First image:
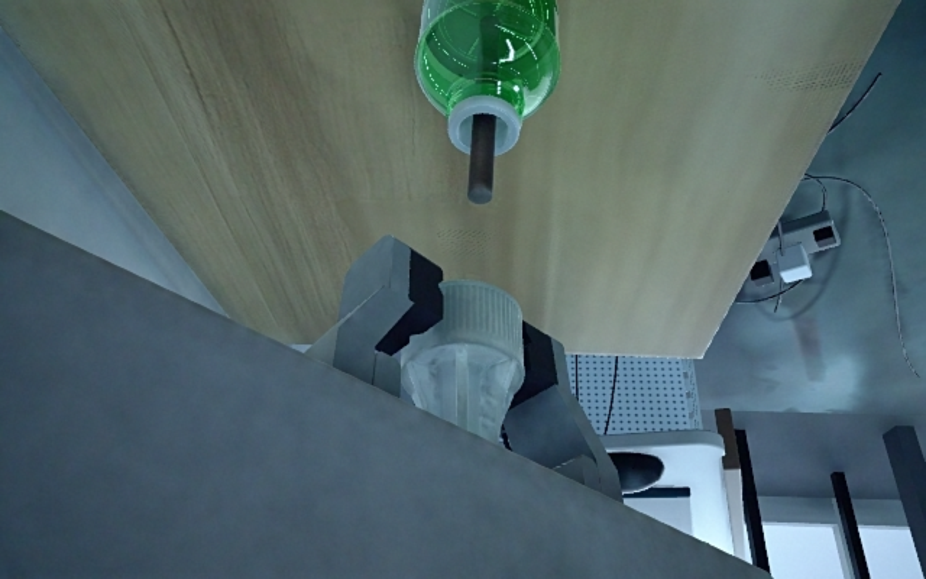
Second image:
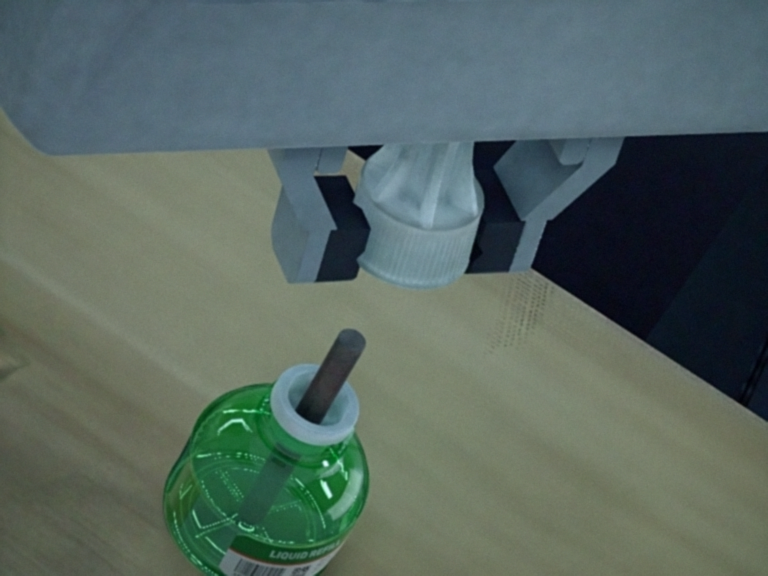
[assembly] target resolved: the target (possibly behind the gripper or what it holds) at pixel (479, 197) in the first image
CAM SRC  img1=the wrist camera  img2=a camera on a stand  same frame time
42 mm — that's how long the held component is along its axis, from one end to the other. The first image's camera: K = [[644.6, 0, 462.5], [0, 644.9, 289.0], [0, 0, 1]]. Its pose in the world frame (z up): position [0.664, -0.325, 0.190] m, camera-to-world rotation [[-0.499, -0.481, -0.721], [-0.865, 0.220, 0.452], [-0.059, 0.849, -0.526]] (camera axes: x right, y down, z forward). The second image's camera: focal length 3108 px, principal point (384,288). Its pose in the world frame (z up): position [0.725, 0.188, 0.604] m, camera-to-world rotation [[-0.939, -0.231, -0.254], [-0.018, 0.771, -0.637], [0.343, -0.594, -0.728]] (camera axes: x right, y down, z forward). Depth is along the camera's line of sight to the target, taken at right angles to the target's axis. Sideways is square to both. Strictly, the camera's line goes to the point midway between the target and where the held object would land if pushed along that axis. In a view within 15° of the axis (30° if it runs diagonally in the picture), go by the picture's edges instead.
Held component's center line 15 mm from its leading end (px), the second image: (420,195)
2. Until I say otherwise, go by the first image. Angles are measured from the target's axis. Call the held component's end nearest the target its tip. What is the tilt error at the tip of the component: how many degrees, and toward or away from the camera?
11° away from the camera
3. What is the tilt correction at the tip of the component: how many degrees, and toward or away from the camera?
11° toward the camera
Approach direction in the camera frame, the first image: [0.06, -0.85, 0.53]
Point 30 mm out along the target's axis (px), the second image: (398,260)
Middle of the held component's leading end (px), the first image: (461,318)
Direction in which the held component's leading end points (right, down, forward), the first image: [-0.01, -0.74, 0.67]
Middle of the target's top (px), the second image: (352,339)
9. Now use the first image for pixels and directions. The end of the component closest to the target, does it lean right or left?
It leans left.
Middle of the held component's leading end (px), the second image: (404,246)
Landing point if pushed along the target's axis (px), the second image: (347,346)
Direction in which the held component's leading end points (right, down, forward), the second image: [-0.22, 0.73, 0.65]
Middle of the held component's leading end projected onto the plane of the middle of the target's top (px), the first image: (470,196)
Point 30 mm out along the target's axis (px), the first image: (474,291)
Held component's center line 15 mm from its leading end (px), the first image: (462,370)
